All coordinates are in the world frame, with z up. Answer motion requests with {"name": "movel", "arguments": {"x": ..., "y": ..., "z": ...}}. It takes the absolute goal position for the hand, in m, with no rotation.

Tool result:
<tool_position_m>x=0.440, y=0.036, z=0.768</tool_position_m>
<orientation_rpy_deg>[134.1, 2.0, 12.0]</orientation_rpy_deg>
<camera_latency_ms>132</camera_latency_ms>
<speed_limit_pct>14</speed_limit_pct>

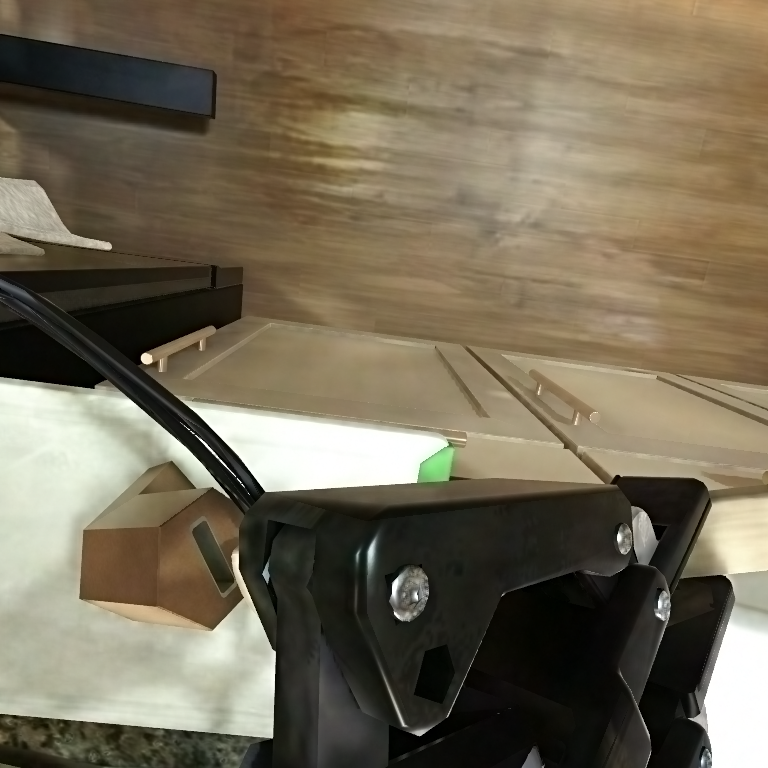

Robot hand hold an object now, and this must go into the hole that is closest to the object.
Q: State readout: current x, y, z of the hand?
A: x=0.440, y=0.036, z=0.768
